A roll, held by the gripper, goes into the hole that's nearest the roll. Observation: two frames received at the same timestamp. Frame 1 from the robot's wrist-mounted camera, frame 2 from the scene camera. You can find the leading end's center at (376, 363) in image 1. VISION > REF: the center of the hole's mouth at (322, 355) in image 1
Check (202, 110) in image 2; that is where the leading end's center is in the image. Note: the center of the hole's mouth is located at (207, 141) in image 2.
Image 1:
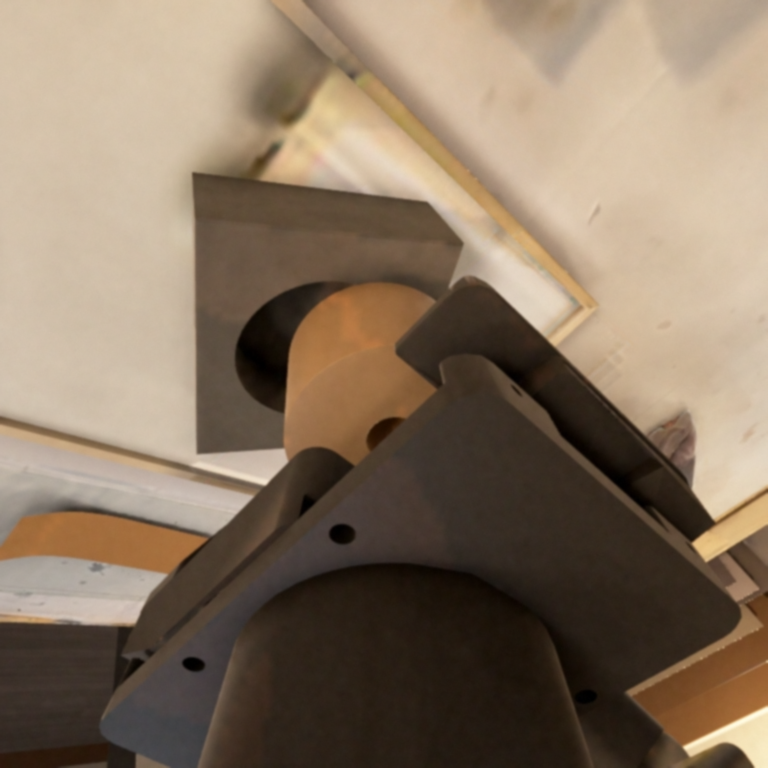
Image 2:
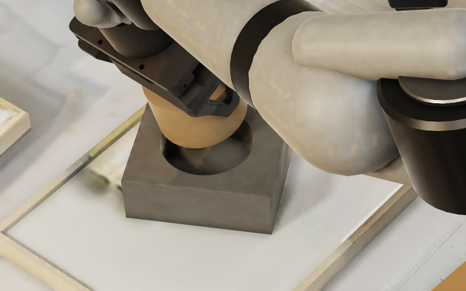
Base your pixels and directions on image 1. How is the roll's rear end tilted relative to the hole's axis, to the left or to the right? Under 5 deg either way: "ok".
Left

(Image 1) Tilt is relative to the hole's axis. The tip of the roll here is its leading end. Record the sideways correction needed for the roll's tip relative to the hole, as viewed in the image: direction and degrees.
Left, 7°

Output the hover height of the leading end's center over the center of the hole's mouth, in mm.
13.2 mm

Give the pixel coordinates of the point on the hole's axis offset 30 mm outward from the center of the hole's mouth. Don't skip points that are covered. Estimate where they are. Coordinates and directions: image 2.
(204, 112)

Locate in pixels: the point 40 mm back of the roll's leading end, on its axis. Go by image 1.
(389, 424)

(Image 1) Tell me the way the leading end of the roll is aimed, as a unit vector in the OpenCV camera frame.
[-0.13, -0.54, 0.83]

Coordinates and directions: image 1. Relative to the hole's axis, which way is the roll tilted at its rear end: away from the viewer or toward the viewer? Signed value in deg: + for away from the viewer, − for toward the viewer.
-12

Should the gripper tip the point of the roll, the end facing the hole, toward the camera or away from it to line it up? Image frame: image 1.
Toward the camera

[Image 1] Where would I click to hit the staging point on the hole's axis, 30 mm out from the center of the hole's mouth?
(339, 405)

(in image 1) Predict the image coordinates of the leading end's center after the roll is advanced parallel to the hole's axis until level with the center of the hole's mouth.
(367, 343)

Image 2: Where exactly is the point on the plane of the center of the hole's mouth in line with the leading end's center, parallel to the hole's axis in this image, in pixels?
(203, 123)

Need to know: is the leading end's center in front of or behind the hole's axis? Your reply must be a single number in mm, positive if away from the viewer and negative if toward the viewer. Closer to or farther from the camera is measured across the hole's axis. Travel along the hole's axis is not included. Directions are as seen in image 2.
19.3

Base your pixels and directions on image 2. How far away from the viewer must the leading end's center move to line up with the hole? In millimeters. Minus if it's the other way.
-19.3

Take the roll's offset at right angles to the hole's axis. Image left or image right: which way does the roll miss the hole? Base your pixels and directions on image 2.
Image left

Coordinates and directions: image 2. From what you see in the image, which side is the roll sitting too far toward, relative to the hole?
The left
